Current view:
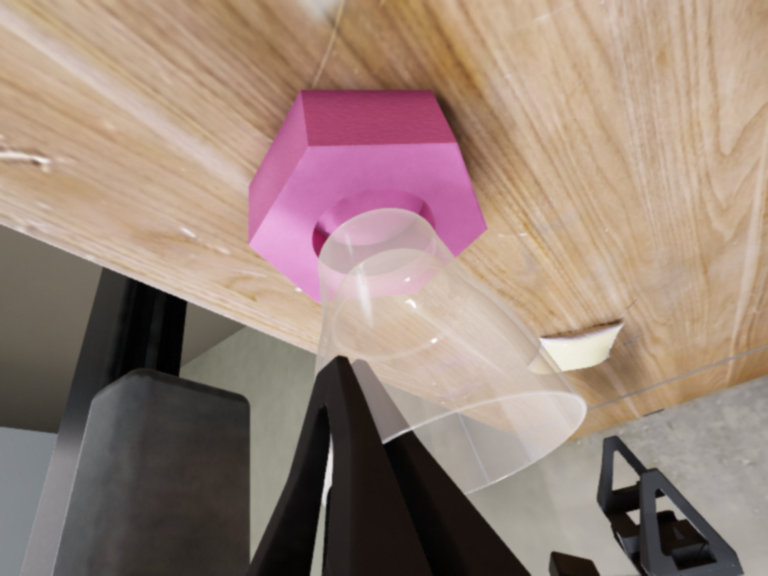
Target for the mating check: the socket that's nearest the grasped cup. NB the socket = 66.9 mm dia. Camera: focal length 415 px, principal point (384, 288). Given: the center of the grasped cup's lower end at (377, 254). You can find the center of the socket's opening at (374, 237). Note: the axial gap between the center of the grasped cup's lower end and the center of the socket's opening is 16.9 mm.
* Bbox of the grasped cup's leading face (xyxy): [319, 206, 432, 294]
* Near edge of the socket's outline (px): (363, 190)
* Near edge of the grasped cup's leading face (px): (365, 209)
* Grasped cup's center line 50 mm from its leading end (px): (407, 333)
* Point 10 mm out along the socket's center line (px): (378, 251)
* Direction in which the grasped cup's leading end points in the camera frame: [-0.27, -0.72, 0.64]
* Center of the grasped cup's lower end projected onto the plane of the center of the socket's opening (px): (371, 230)

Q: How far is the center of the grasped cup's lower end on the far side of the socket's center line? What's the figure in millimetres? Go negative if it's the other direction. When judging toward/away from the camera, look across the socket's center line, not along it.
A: -6

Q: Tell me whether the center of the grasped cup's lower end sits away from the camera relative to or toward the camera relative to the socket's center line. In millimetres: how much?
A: Toward, 6 mm

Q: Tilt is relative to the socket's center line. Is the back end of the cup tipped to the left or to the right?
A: right

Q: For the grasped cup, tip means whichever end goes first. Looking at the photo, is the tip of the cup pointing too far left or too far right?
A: It's pointing too far left.

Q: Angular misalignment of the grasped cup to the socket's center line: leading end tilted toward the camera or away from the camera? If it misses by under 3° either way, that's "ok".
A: Away

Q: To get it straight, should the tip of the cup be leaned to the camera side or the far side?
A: Lean it 4.4° to the camera side.

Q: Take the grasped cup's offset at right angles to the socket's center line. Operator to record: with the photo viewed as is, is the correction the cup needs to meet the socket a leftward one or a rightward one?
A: Rightward

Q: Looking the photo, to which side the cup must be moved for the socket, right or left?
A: Right
